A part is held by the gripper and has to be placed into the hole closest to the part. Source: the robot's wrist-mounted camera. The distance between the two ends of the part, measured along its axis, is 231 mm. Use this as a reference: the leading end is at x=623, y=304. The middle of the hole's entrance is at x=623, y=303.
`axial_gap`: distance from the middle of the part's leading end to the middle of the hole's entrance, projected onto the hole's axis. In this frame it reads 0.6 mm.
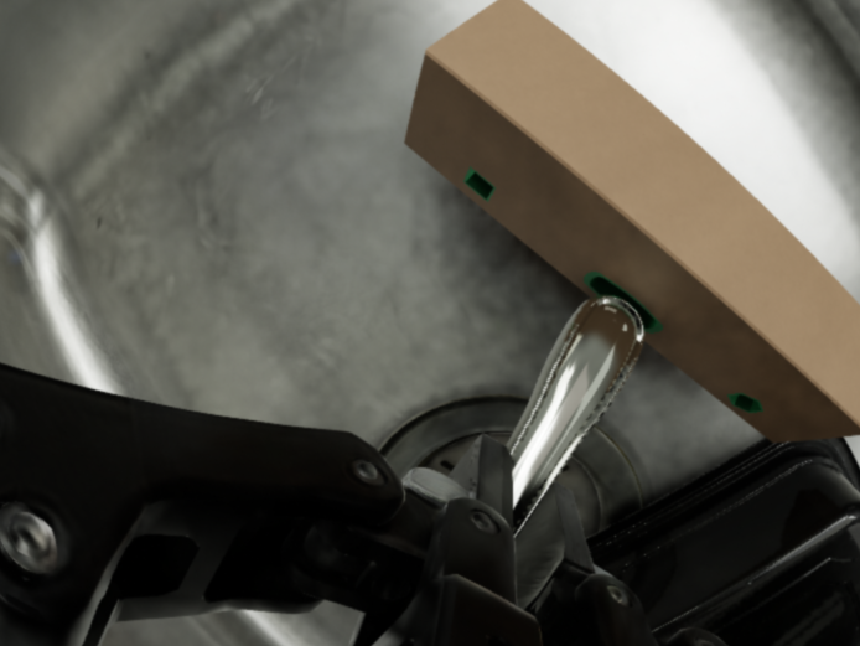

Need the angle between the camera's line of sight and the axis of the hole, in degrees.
61.7
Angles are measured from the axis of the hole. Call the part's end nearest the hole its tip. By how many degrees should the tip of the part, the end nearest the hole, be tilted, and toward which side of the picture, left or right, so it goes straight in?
1.7° to the right
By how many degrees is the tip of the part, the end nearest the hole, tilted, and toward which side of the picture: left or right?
1.7° to the left
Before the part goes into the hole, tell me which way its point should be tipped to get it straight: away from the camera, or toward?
Toward
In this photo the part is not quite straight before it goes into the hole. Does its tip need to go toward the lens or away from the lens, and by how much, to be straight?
Toward the lens, 2.4°
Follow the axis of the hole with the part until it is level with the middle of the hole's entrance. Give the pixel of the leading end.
x=624, y=303
